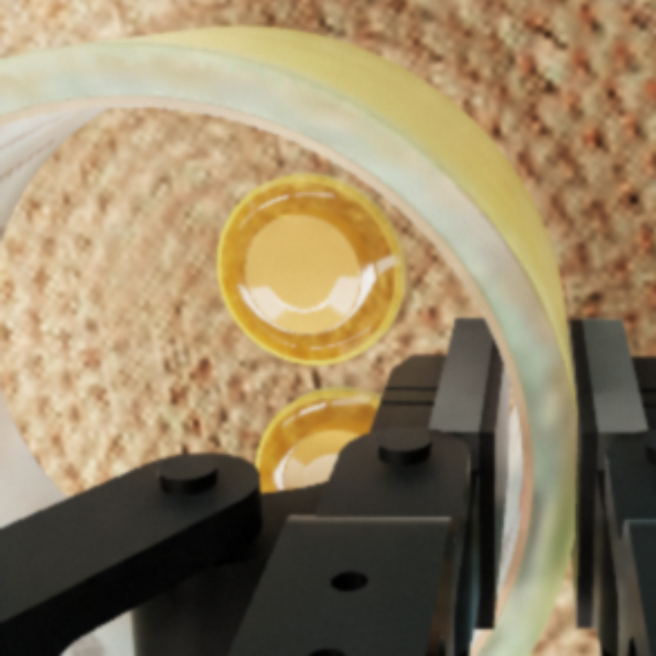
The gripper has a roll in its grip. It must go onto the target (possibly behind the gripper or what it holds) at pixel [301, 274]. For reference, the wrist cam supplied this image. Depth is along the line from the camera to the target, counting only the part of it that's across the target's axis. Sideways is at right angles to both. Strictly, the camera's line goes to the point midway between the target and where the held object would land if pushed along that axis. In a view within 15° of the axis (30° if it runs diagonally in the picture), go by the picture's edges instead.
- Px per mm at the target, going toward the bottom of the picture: 6.6
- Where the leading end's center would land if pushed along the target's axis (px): (289, 319)
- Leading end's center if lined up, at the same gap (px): (272, 290)
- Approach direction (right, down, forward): [0.15, -0.19, 0.97]
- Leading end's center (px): (260, 337)
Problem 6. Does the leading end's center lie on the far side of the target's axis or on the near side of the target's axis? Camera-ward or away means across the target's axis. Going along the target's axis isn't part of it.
Far side
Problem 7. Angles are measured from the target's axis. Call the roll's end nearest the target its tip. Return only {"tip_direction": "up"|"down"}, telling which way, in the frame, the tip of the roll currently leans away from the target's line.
{"tip_direction": "up"}
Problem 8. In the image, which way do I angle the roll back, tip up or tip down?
Tip down
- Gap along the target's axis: 11.4 mm
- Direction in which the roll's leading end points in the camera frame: [-0.04, -0.22, 0.98]
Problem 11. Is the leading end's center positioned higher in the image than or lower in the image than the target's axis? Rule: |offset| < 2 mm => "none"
Lower
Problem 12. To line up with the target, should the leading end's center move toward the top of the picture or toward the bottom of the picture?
Up
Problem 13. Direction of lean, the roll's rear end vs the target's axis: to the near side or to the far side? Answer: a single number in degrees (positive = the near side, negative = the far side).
9
